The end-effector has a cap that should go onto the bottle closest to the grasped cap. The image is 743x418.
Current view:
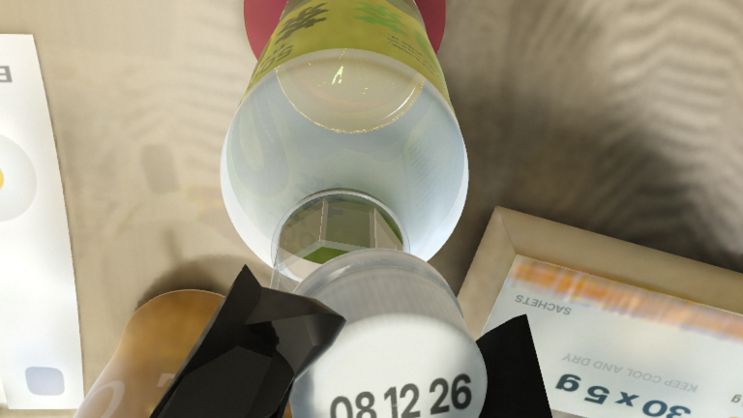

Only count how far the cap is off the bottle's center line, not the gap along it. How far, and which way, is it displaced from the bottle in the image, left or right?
5.9 mm right

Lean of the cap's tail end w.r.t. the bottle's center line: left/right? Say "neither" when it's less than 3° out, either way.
right

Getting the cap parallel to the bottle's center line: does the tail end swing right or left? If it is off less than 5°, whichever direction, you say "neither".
left

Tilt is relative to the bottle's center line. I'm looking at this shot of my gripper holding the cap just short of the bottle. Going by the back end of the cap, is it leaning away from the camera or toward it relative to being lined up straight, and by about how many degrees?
Toward the camera, 3°

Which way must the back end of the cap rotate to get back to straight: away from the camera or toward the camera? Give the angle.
Away from the camera, 3°
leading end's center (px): (368, 328)
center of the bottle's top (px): (336, 301)
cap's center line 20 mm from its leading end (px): (393, 400)
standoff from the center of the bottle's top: 8.5 mm
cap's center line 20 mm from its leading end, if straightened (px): (369, 406)
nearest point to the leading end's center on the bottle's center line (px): (334, 328)
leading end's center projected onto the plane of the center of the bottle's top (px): (367, 301)
